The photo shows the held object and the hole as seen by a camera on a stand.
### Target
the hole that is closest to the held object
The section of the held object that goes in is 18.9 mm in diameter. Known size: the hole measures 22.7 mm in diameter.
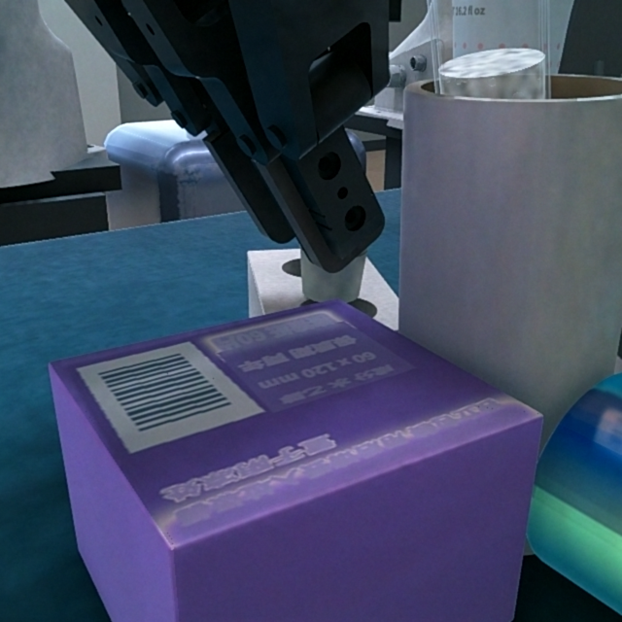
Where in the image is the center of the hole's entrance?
[337, 309]

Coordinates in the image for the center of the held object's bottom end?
[330, 293]

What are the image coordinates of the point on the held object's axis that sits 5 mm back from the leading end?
[331, 277]

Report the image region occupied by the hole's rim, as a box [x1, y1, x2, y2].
[297, 295, 377, 325]

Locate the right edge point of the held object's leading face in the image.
[359, 294]

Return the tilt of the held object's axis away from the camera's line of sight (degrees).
67.4

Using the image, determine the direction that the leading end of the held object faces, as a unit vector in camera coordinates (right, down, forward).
[-0.05, 0.91, 0.41]

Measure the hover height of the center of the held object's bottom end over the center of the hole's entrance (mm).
3

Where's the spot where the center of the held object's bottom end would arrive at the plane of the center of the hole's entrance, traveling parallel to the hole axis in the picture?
[330, 301]

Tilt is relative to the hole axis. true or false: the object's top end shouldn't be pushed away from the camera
false

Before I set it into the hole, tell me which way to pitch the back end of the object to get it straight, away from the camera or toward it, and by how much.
Away from the camera by 2.2°

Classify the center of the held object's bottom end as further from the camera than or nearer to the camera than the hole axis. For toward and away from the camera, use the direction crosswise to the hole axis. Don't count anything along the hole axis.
further

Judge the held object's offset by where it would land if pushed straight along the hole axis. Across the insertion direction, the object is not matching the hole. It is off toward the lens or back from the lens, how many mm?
Back from the lens, 6 mm.

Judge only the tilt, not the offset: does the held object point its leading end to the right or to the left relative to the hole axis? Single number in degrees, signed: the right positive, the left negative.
-2.6
